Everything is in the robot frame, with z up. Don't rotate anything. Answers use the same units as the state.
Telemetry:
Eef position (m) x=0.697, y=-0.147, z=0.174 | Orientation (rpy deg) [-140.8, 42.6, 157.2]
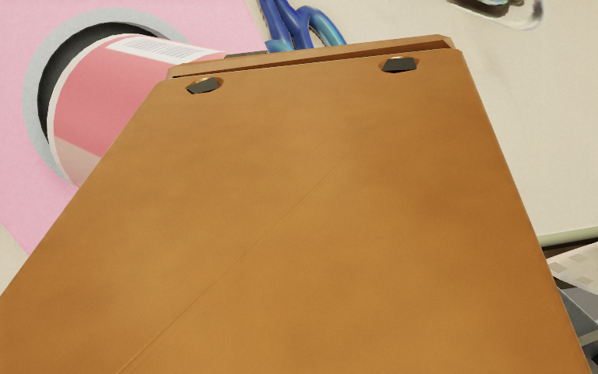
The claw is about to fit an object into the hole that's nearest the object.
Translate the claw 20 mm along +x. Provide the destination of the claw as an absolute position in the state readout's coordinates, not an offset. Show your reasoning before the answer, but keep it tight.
Now at x=0.697, y=-0.147, z=0.174
Move by x=0.020, y=0.000, z=0.000
x: 0.697 + 0.020 = 0.717
y: -0.147 + 0.000 = -0.147
z: 0.174 + 0.000 = 0.174
Final answer: x=0.717, y=-0.147, z=0.174
